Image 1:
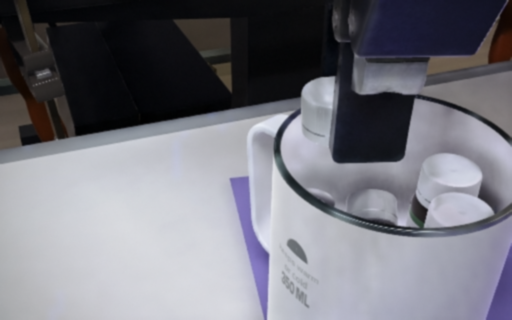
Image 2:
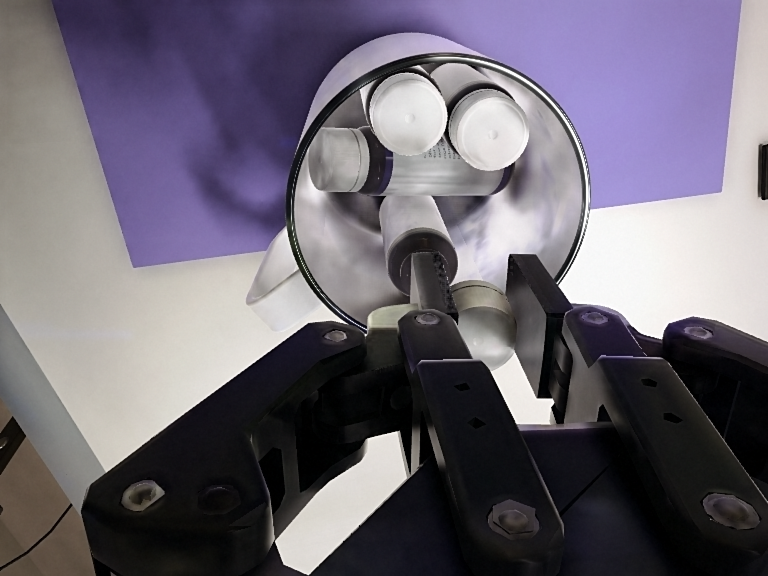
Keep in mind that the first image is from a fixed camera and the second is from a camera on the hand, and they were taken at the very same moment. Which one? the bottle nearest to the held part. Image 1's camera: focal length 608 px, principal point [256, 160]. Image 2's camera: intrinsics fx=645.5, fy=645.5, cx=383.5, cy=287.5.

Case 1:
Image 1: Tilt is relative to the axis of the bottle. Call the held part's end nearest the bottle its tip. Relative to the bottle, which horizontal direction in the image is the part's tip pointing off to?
Right
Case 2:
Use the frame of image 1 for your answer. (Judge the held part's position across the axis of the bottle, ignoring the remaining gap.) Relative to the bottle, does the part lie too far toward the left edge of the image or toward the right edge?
It lies too far toward the right edge.
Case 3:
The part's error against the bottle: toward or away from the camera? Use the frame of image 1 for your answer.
Toward
